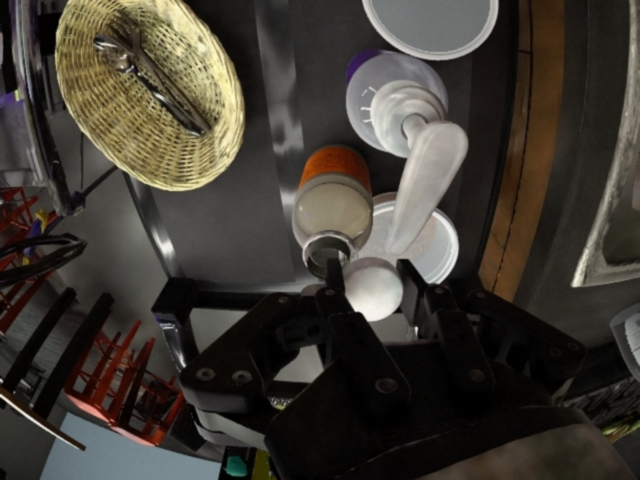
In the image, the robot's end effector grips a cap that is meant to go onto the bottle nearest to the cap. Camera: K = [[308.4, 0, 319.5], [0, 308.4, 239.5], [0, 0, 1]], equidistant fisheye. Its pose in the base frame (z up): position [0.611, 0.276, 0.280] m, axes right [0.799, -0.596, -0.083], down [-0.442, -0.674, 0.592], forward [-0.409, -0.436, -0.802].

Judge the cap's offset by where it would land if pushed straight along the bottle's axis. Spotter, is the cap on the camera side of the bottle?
Yes
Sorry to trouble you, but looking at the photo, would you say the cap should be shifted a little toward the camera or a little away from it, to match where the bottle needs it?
away
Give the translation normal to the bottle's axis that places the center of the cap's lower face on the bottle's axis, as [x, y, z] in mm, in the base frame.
[-22.1, 7.9, 0.0]
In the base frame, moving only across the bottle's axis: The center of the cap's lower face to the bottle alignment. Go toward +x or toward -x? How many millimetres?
-x, 22 mm
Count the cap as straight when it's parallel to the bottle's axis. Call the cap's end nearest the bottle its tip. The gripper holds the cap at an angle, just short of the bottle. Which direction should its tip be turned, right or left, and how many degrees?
Right, 4 degrees
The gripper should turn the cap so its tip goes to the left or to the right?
So the tip goes to the right.
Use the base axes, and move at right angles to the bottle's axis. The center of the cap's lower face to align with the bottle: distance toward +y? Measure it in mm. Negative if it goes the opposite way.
8
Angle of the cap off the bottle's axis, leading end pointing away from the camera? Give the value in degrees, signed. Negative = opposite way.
13
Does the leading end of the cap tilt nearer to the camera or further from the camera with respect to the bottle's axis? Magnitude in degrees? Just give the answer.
Further, 13°
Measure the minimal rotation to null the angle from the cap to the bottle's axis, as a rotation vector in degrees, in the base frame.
[8, -10, 0]
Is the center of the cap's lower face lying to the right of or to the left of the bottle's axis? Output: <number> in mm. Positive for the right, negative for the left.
23
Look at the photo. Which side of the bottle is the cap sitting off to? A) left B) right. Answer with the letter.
B
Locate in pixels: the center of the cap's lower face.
(369, 286)
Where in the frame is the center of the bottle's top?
(330, 257)
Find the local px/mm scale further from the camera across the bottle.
1.2
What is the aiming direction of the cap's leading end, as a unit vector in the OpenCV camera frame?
[0.02, -0.40, 0.92]
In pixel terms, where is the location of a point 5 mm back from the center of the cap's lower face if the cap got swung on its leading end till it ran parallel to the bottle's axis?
(369, 292)
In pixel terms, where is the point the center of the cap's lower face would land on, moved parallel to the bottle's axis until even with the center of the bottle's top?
(367, 250)
